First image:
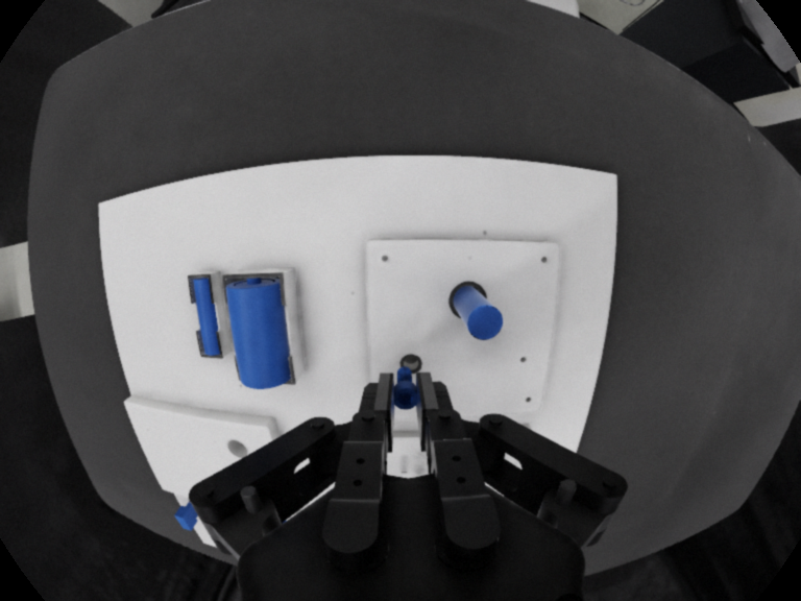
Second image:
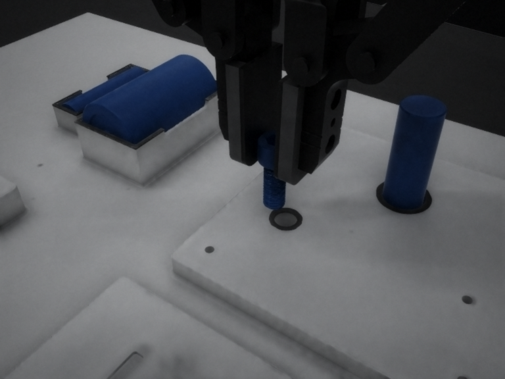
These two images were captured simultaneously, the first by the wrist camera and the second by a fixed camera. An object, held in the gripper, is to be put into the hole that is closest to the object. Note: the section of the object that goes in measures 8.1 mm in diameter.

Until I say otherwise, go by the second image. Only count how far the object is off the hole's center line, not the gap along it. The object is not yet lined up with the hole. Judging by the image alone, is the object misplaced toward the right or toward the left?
Toward the left

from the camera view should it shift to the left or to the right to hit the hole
to the right
